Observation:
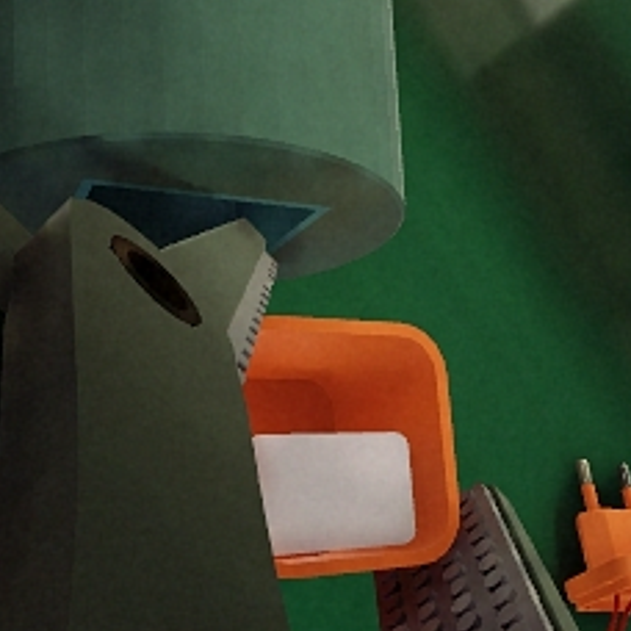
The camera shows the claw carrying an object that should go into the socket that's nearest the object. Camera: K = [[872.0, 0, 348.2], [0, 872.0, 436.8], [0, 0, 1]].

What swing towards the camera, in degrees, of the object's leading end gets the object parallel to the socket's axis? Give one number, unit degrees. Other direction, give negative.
2.0
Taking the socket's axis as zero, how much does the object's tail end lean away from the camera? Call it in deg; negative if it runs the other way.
-2.0
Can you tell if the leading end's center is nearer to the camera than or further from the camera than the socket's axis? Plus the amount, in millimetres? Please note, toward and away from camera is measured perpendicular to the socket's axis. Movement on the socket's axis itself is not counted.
13.7 mm nearer
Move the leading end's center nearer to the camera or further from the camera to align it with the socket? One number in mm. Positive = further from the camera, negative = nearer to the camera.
13.7
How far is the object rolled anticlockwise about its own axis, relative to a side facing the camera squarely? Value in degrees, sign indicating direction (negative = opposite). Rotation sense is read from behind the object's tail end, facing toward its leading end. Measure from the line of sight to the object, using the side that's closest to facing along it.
-26.6
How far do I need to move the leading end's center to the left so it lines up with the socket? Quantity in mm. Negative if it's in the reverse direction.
15.3
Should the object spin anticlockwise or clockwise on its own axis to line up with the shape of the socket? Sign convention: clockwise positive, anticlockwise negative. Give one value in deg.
-2.7
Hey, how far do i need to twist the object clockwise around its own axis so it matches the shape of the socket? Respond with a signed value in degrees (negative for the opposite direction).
-2.7
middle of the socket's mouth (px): [179, 233]
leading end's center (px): [286, 347]
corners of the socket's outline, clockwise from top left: [93, 184], [317, 209], [242, 268], [55, 254]
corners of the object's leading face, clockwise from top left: [160, 367], [241, 313], [426, 324], [318, 371]
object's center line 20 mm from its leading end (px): [296, 483]
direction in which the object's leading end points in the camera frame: [-0.08, -0.99, 0.11]
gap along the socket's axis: 21.9 mm
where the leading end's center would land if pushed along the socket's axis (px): [278, 201]
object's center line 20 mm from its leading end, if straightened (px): [293, 483]
